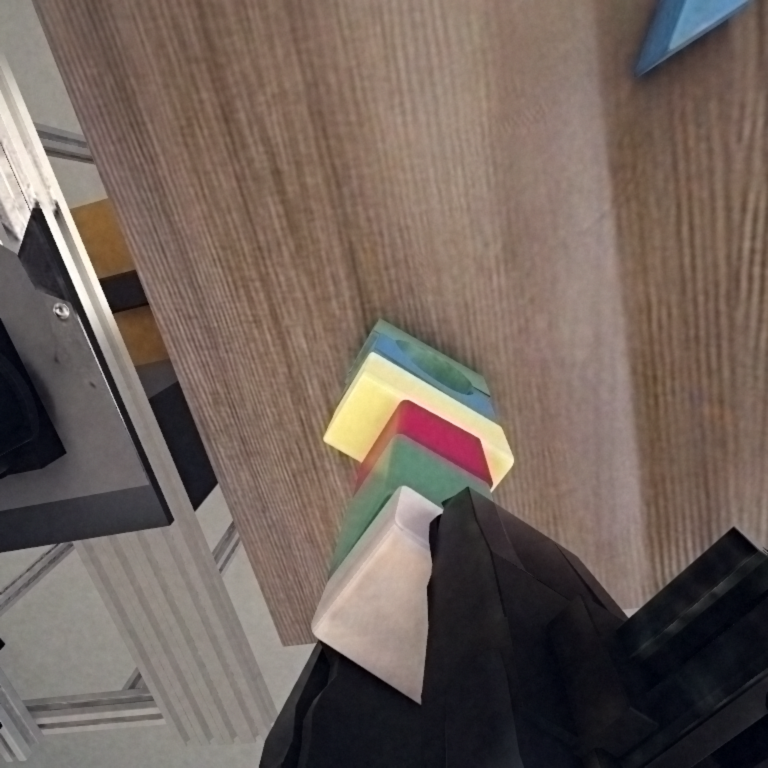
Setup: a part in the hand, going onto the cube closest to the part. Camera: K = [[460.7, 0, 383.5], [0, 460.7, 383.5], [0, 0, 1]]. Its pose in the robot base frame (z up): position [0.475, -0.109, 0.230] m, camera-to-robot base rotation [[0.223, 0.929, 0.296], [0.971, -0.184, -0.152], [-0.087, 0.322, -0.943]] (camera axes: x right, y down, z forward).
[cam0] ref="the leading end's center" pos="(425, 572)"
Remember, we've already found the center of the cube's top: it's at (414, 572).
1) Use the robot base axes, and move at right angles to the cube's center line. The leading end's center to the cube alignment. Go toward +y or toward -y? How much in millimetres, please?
2.8 mm -y
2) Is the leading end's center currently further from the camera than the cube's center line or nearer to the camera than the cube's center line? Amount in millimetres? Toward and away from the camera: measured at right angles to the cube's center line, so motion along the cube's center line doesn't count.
2.7 mm nearer
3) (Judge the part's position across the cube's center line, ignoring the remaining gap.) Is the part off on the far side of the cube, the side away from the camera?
No
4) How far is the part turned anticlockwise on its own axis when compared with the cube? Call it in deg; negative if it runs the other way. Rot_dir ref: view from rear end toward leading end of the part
-2
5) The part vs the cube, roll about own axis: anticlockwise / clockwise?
clockwise
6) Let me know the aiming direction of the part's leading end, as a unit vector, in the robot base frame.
[0.07, 0.05, -1.00]
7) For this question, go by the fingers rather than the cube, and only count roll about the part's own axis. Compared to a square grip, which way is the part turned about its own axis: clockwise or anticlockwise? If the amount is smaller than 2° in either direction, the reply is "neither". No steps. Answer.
neither
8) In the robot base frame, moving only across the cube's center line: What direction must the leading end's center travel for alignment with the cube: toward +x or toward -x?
+x
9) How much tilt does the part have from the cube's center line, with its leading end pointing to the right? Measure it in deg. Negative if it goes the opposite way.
4
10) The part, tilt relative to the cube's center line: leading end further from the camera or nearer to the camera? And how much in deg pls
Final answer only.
4° further
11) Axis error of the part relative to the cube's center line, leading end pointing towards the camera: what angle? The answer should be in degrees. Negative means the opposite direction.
-4
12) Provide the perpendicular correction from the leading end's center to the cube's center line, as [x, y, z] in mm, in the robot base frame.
[2.2, -2.8, 0.0]
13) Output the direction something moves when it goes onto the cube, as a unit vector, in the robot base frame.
[0.00, 0.00, -1.00]
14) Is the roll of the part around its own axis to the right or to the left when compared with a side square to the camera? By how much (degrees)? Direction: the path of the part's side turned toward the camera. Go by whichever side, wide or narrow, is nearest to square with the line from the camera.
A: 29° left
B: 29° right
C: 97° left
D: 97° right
B
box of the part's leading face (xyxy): [327, 480, 531, 656]
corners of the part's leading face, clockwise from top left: (401, 480), (531, 565), (446, 656), (327, 579)
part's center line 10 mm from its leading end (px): (421, 607)
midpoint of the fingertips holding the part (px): (427, 591)
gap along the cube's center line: 3.0 mm
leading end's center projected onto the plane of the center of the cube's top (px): (425, 562)
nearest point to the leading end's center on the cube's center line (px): (414, 582)
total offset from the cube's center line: 3.5 mm
